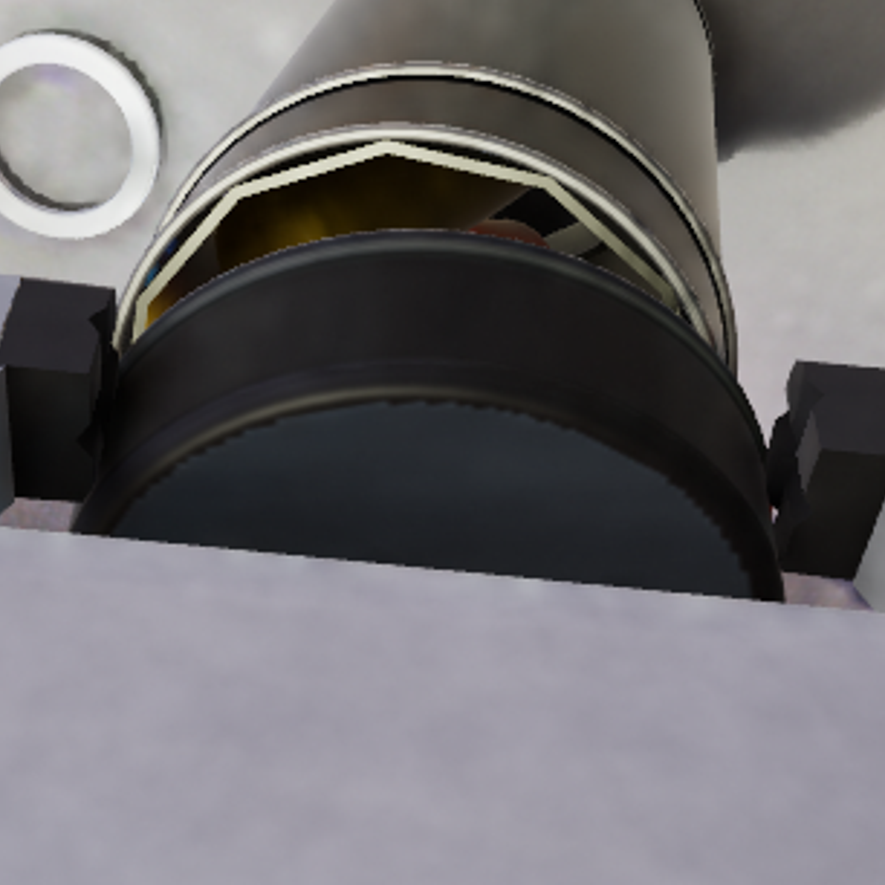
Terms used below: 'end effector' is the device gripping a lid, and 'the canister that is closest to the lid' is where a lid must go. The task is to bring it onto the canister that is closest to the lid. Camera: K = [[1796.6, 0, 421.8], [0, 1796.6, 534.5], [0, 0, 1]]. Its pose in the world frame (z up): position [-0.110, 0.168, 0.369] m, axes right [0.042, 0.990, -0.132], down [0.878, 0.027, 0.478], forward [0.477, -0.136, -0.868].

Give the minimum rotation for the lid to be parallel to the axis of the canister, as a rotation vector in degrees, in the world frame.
[5, -15, 0]
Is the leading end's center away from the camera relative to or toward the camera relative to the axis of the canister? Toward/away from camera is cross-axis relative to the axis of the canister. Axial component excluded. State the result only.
away
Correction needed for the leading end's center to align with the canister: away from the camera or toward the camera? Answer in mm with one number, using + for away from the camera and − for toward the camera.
-3.2
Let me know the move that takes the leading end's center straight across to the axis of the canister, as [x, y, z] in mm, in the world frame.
[-4.4, -3.3, 0.0]
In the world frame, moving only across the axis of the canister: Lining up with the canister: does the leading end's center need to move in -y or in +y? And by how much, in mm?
-y, 3.3 mm
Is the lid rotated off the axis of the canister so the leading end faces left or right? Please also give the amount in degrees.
left, 10 degrees
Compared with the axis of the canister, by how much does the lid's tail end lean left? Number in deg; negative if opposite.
-10
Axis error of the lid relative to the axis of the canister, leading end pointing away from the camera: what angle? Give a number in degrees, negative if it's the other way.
-13
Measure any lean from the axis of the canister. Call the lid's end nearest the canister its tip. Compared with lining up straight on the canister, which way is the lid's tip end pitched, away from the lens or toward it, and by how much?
Toward the lens, 13°
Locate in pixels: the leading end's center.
(423, 517)
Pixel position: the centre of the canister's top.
(409, 438)
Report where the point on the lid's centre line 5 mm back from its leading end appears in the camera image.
(422, 546)
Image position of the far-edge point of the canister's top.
(335, 689)
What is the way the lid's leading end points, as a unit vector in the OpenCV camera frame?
[0.02, -0.69, 0.73]
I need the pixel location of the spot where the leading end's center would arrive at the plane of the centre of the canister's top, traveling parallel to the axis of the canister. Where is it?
(437, 470)
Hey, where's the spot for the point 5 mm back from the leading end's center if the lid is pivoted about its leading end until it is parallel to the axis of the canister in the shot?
(418, 537)
